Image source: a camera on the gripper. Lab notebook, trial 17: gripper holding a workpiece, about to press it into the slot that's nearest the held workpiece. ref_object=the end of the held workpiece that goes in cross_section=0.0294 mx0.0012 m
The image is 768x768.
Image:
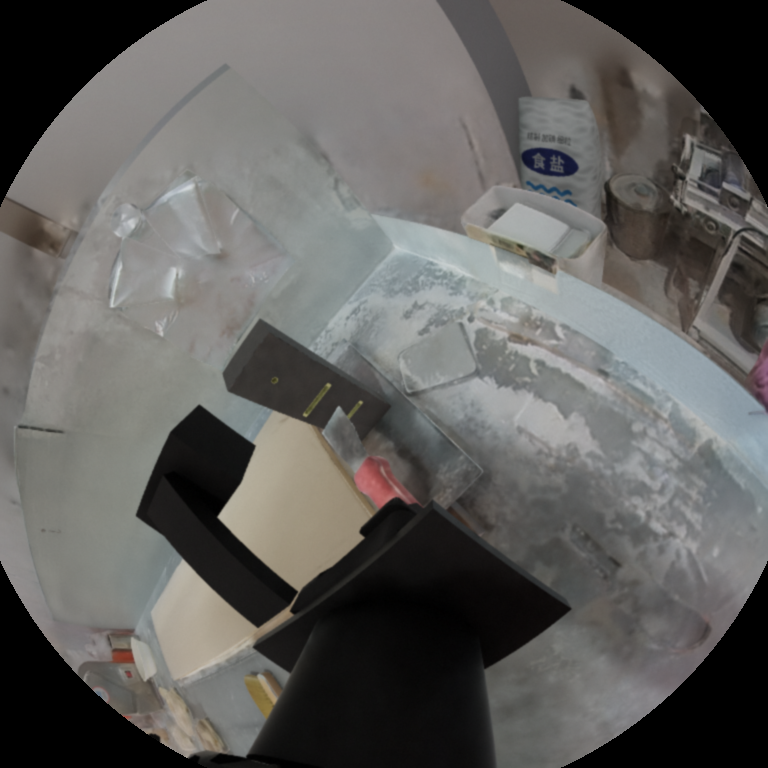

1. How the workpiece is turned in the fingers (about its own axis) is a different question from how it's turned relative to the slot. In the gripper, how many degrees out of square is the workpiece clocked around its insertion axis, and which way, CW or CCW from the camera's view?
11° CCW
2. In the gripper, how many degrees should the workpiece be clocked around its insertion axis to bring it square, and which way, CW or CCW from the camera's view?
11° CW
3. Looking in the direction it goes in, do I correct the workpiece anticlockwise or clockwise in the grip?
clockwise
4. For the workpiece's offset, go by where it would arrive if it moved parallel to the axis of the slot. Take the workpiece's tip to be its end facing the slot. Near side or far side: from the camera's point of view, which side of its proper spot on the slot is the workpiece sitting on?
Near side
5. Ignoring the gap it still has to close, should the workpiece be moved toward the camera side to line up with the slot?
No
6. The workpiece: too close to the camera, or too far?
Too close
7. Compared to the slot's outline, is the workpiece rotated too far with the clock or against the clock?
against
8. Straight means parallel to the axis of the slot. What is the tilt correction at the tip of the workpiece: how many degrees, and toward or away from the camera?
2° toward the camera
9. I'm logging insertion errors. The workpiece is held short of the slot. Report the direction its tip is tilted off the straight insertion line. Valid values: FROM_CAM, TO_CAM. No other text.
FROM_CAM
